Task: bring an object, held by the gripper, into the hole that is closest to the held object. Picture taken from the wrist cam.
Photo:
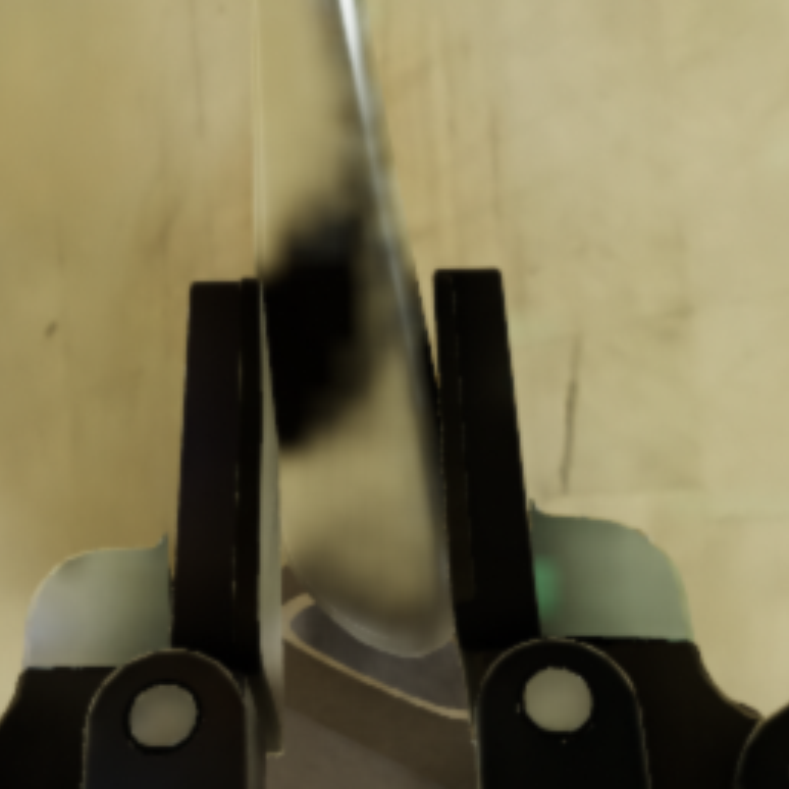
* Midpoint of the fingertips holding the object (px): (351, 338)
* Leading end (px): (372, 630)
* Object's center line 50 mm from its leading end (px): (328, 237)
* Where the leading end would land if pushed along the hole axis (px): (376, 665)
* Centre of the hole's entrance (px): (395, 652)
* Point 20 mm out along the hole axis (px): (378, 484)
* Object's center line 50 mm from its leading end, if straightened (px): (324, 177)
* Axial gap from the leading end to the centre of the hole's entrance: 4 mm
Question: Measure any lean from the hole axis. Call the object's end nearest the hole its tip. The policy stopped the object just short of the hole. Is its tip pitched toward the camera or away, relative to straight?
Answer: Its tip is pitched away from the camera.
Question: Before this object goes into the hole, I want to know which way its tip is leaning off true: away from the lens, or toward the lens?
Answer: Away from the lens
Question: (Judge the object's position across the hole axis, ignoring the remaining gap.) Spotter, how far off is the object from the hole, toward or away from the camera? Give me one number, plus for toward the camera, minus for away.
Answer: +2 mm
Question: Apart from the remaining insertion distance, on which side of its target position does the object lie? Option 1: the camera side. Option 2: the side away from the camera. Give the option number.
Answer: 1
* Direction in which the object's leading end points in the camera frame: [0.09, 0.85, 0.52]
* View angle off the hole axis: 55.2°
